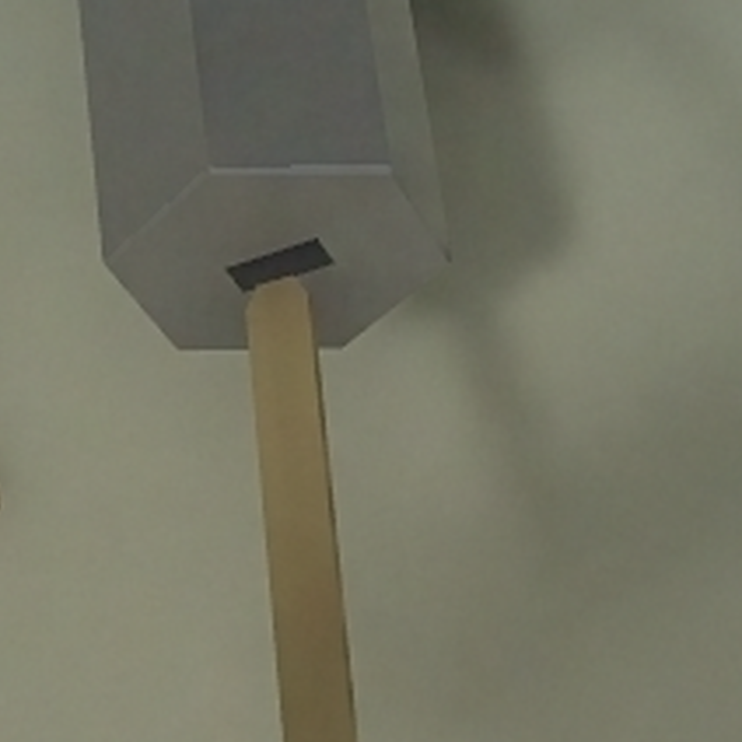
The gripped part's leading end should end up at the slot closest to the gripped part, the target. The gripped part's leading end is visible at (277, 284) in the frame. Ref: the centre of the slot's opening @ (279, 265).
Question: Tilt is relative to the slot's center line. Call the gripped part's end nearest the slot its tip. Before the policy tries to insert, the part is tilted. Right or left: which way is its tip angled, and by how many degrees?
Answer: Right, 1.6 degrees
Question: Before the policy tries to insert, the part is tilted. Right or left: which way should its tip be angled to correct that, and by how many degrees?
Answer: Left, 1.6 degrees
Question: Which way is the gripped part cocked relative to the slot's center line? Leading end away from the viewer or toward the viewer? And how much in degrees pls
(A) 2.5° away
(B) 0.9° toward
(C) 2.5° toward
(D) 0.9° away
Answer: A
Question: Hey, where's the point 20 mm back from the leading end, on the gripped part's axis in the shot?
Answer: (296, 487)
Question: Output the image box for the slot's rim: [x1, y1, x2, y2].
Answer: [224, 238, 335, 293]
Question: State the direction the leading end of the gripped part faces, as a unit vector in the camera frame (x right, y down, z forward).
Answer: [-0.08, -0.85, 0.52]
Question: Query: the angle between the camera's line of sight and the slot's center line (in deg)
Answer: 55.4
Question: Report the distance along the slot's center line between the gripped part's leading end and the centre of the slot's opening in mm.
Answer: 1.6 mm
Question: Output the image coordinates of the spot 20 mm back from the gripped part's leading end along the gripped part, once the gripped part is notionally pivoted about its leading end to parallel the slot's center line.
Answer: (304, 491)
